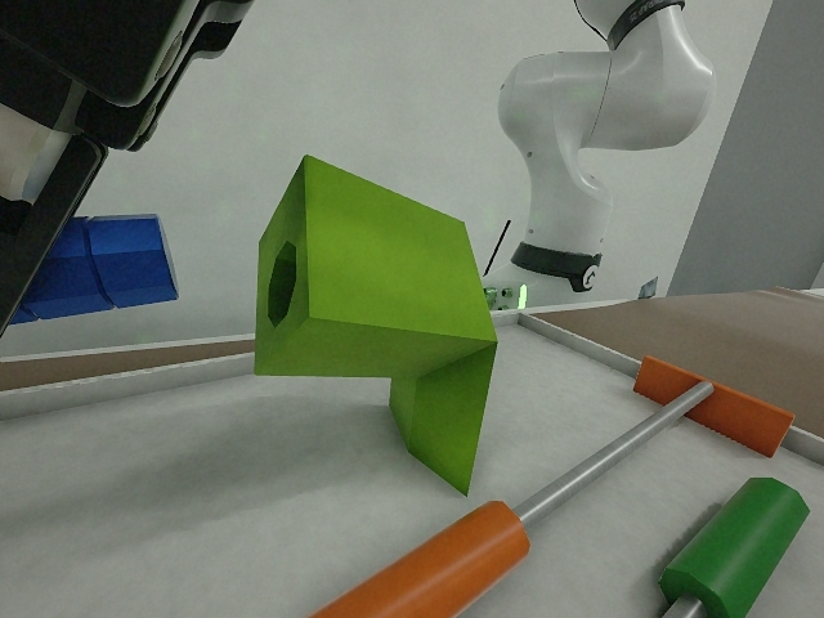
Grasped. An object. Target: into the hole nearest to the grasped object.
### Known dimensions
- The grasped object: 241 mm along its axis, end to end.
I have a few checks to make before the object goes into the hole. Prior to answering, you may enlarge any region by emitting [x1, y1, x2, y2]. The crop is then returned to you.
[40, 150, 370, 480]
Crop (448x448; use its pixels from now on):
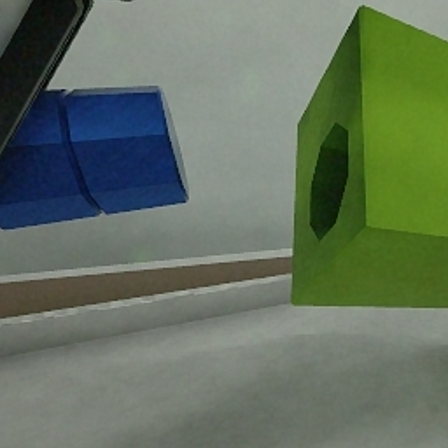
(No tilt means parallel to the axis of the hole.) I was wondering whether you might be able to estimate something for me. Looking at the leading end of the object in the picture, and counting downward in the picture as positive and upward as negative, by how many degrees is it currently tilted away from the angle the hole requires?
-19.9°
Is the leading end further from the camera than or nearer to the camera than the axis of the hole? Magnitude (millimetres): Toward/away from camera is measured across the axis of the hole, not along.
further, 4.9 mm
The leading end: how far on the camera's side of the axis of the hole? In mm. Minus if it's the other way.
-4.9
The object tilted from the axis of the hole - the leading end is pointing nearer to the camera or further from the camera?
nearer
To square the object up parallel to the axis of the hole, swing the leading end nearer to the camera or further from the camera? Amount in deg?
further, 4.2°
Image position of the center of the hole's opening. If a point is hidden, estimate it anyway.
[327, 180]
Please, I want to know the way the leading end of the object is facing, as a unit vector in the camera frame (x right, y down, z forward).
[0.84, -0.19, 0.51]
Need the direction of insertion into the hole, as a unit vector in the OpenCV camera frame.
[0.78, 0.14, 0.61]
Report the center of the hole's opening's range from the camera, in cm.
8.1 cm
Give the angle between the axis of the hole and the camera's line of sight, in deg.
74.5°
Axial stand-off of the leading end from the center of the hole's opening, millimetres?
20.7 mm
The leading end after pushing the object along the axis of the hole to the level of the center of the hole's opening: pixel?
[321, 172]
